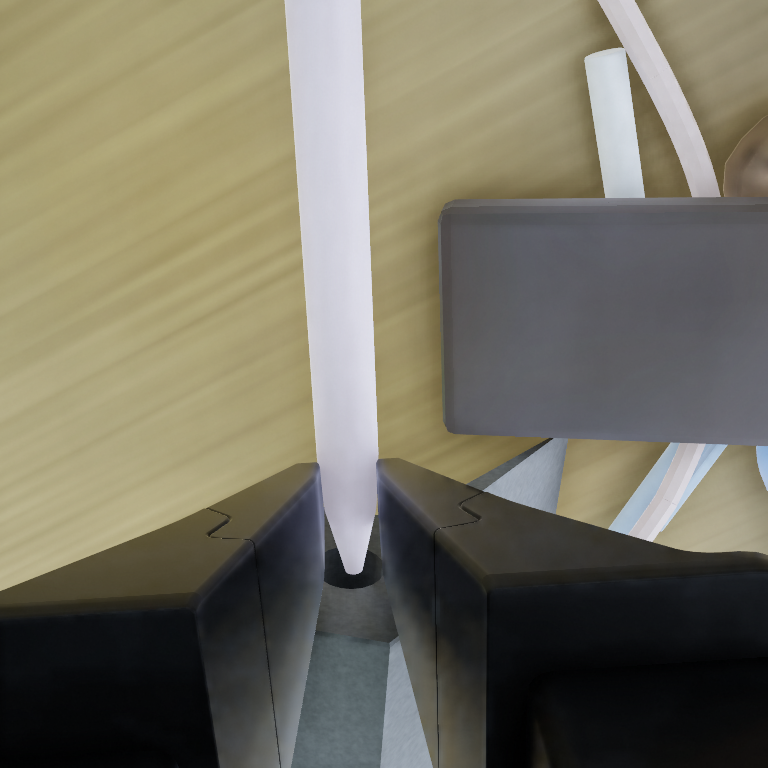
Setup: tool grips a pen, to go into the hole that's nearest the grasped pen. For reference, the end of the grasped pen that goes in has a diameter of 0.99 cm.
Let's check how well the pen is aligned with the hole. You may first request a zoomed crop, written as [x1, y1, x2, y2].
[190, 430, 480, 720]
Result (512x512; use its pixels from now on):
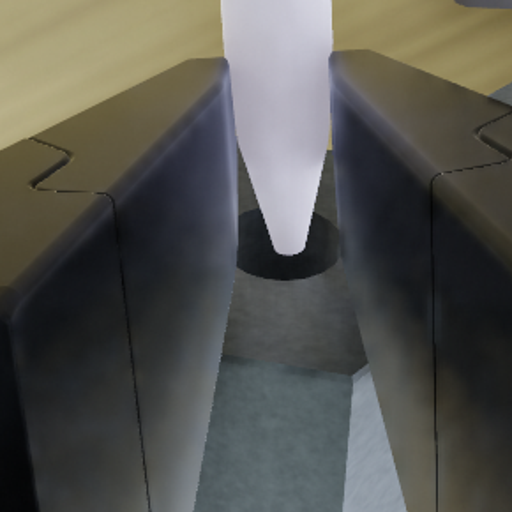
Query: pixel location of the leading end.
[289, 246]
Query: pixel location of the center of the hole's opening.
[281, 241]
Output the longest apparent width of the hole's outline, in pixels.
123 px
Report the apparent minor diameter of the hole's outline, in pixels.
74 px
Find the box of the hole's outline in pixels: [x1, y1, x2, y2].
[220, 206, 343, 280]
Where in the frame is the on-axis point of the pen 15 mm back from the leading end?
[282, 112]
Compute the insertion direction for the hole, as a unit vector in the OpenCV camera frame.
[-0.06, 0.91, 0.42]
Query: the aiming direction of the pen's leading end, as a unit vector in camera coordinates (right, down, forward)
[0.03, 0.92, 0.39]
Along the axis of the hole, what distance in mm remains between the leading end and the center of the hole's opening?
2.2 mm
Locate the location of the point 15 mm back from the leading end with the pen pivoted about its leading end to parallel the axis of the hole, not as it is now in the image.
[296, 114]
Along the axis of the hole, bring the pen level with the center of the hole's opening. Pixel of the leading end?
[288, 264]
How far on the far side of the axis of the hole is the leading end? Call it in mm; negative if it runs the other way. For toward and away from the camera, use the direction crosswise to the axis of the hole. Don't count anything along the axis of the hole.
-3.7
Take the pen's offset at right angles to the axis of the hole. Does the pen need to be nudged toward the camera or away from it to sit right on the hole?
Away from it
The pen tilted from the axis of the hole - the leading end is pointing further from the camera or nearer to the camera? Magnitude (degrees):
Nearer, 2 degrees
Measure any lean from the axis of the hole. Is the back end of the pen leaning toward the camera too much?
No
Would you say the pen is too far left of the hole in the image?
No
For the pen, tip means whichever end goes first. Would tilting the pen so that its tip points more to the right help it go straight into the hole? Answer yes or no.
no
